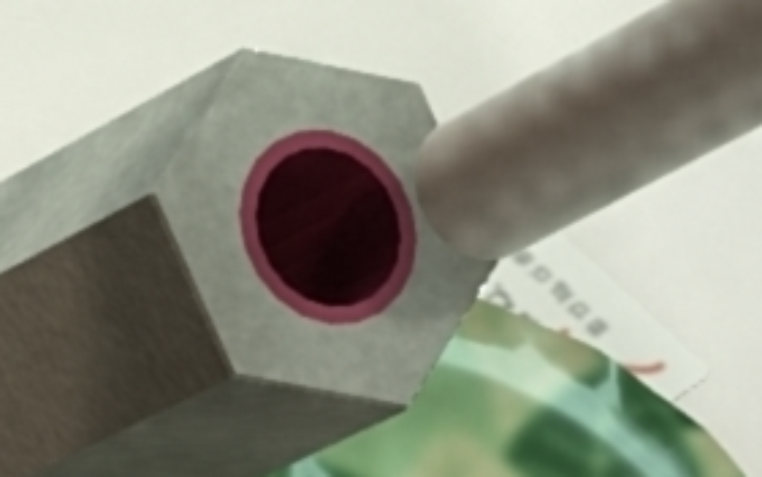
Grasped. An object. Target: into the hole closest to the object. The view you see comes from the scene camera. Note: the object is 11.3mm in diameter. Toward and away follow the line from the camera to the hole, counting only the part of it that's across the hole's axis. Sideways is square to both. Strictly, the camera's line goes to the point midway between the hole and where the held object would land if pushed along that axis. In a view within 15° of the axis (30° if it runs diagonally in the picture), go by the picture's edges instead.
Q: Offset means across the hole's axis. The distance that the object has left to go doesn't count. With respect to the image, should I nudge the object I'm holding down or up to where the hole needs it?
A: up
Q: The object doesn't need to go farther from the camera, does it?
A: Yes, it does.
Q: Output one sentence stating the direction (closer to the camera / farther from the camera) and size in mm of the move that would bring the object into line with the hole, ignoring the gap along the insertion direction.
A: Move it 4 mm farther from the camera.
